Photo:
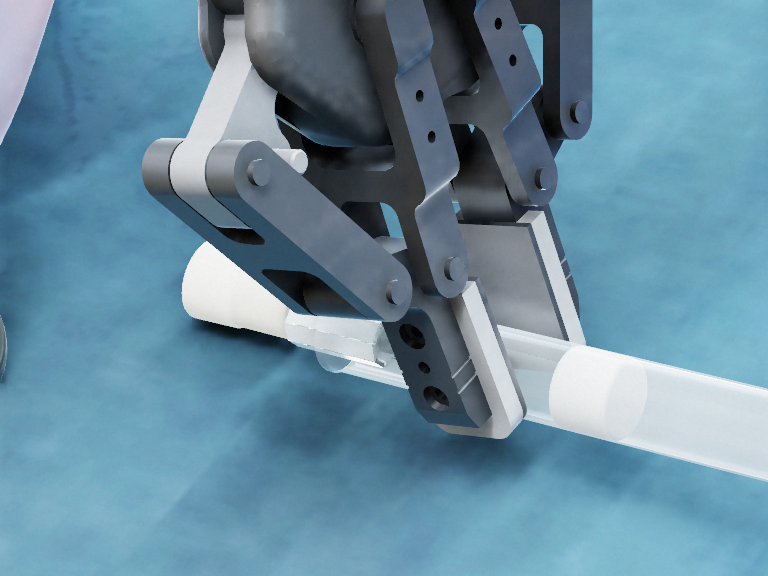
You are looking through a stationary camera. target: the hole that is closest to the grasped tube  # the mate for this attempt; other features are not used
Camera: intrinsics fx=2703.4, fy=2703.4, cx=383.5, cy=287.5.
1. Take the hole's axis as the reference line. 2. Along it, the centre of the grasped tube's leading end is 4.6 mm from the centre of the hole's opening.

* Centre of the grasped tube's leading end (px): (301, 320)
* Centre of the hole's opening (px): (299, 309)
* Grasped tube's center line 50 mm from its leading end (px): (483, 365)
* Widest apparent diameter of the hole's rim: 55 px
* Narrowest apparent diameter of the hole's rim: 26 px
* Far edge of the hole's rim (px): (312, 314)
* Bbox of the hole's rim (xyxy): [284, 283, 314, 336]
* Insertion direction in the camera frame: [-0.85, -0.28, 0.45]
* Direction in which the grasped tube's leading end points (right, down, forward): [-0.81, -0.19, 0.55]
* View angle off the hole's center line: 62°
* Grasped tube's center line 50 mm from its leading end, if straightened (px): (490, 385)
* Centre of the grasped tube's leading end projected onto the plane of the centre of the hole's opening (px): (284, 314)

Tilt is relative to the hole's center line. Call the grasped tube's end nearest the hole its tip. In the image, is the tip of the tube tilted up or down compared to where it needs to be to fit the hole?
down

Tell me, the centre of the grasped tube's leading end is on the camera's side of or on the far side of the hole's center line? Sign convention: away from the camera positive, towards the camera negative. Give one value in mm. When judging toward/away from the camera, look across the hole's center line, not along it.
-6.1

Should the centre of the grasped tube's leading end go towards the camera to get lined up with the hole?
No

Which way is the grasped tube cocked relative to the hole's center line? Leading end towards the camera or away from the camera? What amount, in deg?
Away, 7°

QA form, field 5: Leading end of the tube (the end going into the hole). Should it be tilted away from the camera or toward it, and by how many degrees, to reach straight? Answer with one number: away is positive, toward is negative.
-7°

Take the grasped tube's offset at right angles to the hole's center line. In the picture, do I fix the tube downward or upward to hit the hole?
Fix it upward in the picture.

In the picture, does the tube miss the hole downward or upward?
It misses downward in the picture.
